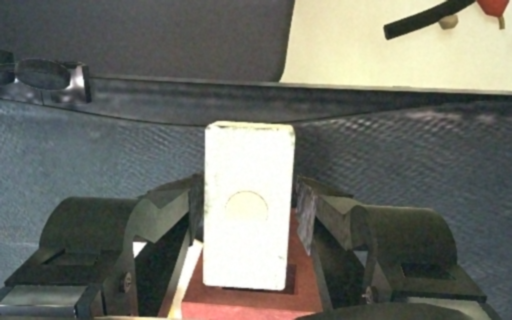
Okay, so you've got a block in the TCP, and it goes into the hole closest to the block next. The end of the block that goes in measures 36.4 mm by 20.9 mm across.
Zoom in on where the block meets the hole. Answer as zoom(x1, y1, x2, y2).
zoom(110, 30, 400, 320)
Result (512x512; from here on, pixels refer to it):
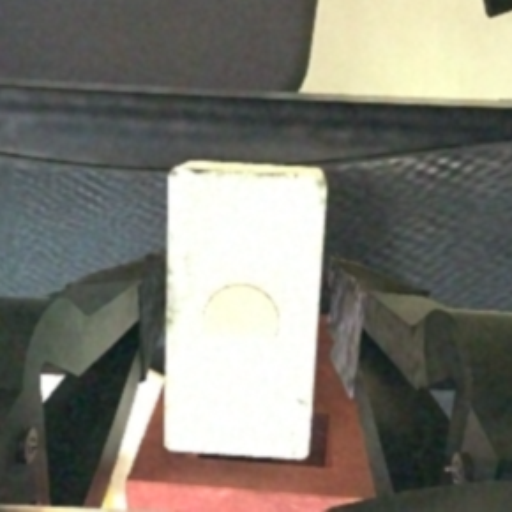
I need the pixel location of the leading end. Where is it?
(239, 434)
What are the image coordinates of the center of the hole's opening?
(261, 434)
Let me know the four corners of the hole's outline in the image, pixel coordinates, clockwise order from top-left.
(198, 404), (329, 413), (333, 468), (184, 456)
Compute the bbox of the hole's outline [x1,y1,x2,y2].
[184, 404, 333, 468]
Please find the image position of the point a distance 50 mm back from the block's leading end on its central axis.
(244, 249)
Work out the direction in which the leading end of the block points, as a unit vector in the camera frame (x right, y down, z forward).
[-0.03, 0.98, 0.19]
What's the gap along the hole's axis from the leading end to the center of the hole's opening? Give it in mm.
3.4 mm
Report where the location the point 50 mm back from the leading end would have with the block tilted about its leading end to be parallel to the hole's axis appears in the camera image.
(245, 258)
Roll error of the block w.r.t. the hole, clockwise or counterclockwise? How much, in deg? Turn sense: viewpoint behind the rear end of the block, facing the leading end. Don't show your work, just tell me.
0 degrees
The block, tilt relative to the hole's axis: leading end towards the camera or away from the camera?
towards
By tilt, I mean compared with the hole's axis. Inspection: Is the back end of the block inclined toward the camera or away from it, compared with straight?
The back end is inclined 8° away from the camera.
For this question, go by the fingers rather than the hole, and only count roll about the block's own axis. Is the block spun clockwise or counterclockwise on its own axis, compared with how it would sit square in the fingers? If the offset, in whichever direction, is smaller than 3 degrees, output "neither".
clockwise
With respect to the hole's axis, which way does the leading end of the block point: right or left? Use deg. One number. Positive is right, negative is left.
0
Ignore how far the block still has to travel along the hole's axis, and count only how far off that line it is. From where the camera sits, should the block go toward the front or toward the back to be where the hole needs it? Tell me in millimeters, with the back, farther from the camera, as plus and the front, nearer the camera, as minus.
+4.9 mm
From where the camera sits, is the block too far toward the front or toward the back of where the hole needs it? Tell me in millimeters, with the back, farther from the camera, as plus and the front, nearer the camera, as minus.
-4.9 mm
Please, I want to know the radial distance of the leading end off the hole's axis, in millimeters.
7.5 mm
